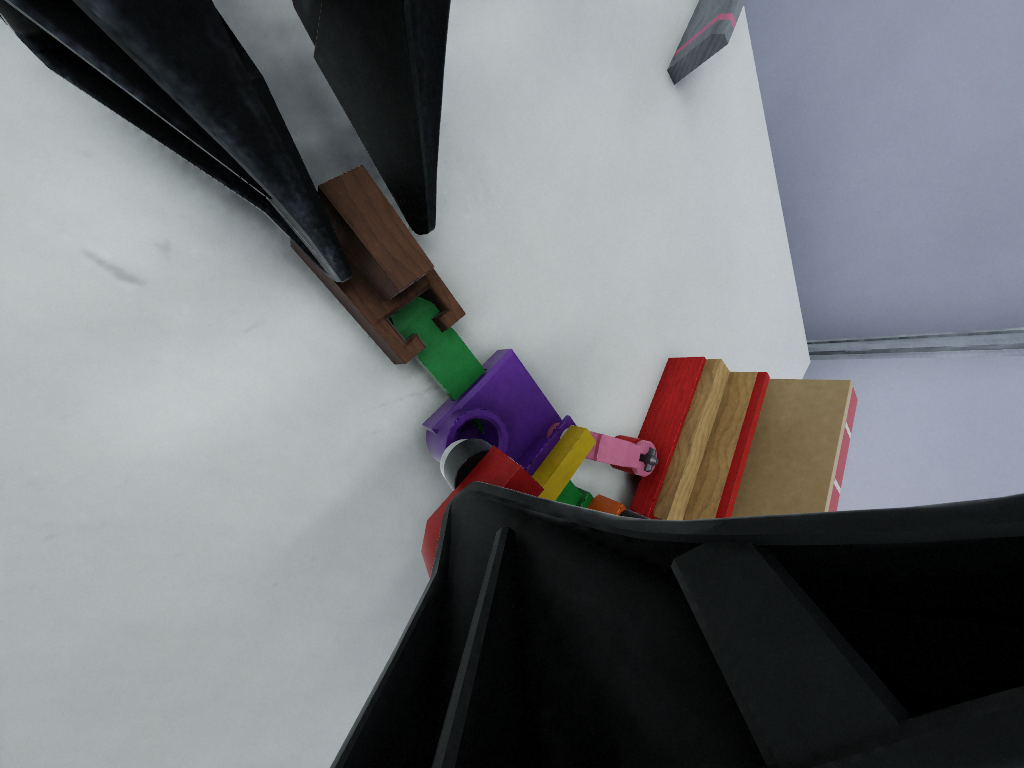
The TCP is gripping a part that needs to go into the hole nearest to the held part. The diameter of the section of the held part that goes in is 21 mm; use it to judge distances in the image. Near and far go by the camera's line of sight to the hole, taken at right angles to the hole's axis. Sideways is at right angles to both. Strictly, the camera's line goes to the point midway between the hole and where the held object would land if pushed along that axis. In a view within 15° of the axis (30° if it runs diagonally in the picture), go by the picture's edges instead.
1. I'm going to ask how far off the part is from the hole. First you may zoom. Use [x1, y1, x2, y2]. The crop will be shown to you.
[380, 390, 530, 540]
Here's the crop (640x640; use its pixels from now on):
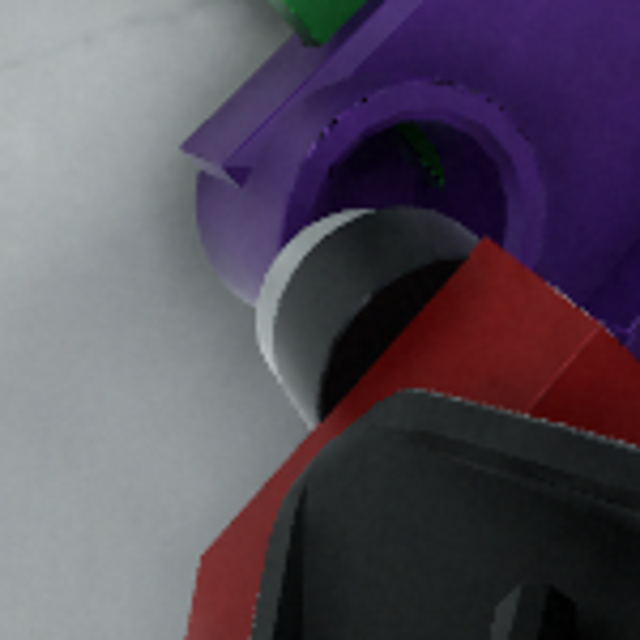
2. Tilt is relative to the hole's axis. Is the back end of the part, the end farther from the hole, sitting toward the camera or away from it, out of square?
Toward the camera
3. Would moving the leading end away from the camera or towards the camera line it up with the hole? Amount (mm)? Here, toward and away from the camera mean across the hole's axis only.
6.5 mm away
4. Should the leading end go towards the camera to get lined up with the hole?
No
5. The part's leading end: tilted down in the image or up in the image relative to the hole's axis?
Up
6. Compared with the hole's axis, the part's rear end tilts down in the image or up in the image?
Down
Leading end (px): (348, 298)
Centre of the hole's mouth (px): (421, 229)
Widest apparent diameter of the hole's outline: 239 px
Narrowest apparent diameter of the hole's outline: 200 px
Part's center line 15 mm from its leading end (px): (395, 351)
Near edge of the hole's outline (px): (326, 182)
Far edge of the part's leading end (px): (423, 333)
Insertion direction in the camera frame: [-0.55, -0.03, 0.83]
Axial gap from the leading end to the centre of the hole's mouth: 3.6 mm
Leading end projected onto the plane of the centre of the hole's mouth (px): (334, 291)
